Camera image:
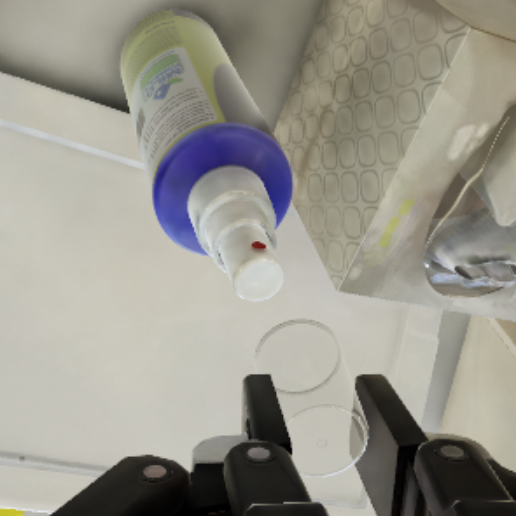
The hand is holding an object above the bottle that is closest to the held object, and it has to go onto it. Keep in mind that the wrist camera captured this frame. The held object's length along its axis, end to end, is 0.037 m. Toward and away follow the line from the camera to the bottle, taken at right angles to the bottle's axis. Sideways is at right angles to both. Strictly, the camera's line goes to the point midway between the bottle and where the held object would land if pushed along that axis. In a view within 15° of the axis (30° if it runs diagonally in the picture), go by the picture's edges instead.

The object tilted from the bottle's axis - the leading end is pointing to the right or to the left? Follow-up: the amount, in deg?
right, 4°
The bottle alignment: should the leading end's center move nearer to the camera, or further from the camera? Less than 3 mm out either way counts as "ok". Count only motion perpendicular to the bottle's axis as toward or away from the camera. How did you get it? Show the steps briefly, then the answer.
Leading end at [297, 357], bottle at [259, 281]
Gap along the axis ≈ 37.2 mm
Pushed straight on, it lands at [264, 278]
Its miss has a component of 0.8 px nearer to the camera
Scale that way ≈ 2.64 px/mm
Offset = 0.8 / 2.64 = 0.3 mm
Answer: ok
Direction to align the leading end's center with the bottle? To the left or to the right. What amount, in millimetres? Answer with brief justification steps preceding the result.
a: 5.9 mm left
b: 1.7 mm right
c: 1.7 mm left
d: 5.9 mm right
Leading end at [297, 357], bottle at [259, 281]
Gap along the axis ≈ 37.2 mm
Pushed straight on, it lands at [264, 278]
Its miss has a component of 5.7 px to the right
Scale that way ≈ 3.34 px/mm
Offset = 5.7 / 3.34 = 1.7 mm
Answer: c
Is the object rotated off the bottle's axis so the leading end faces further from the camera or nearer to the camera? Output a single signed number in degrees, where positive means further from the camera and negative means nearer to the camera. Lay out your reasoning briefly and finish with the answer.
Leading end at [297, 357]
30 mm back along its center line: [316, 424]
If it were straight, that would be at [332, 441]
The difference has a component of 18.4 px nearer to the camera
At about 2.78 px/mm, that's 18.4 / 2.78 = 6.6 mm
Its back end leans asin(6.6 / 30) = 13° that way, so its leading end points further from the camera
Answer: +13
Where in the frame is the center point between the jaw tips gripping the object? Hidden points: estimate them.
[310, 407]
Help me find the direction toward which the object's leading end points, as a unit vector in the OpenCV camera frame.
[-0.03, -0.53, 0.85]
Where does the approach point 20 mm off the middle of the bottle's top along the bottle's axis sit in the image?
[275, 321]
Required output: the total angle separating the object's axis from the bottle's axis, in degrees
13°
